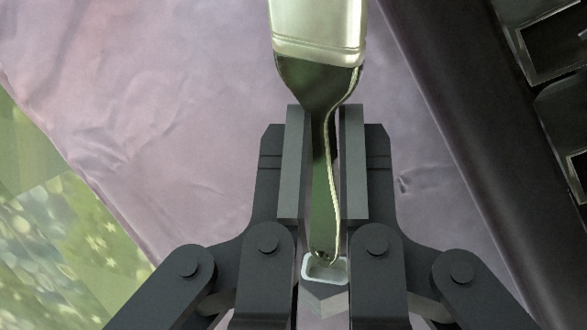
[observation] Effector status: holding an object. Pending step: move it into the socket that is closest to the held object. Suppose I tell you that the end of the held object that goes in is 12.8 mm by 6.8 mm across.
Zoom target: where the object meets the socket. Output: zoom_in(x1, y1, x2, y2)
zoom_in(270, 200, 390, 320)
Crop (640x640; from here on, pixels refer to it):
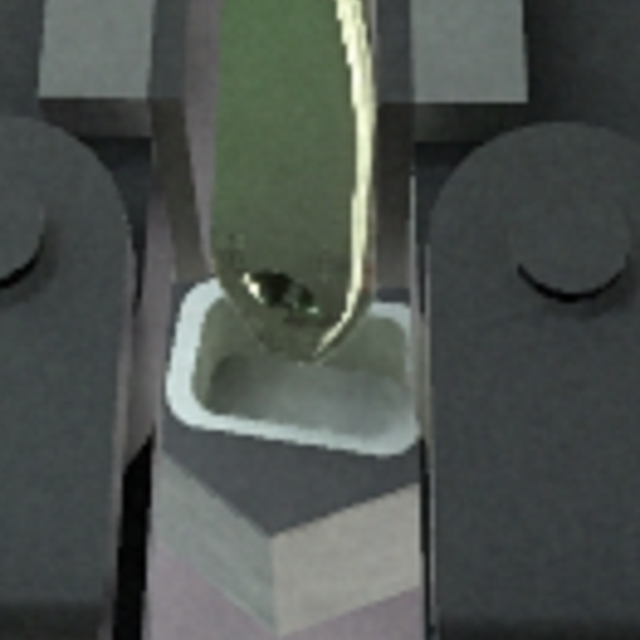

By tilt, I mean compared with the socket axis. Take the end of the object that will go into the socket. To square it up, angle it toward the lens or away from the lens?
Away from the lens

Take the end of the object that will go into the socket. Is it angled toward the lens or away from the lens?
Toward the lens

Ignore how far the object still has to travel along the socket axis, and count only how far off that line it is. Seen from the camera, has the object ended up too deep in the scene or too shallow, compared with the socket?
Too deep

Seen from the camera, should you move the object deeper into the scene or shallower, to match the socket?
Shallower

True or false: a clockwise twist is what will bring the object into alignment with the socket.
False

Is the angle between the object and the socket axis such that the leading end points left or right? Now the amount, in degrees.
0 deg
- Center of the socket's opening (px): [300, 364]
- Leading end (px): [301, 328]
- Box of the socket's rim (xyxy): [185, 290, 412, 442]
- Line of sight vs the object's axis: 29 deg
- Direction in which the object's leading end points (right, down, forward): [0.07, 0.64, 0.77]
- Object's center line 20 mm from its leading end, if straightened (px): [297, 210]
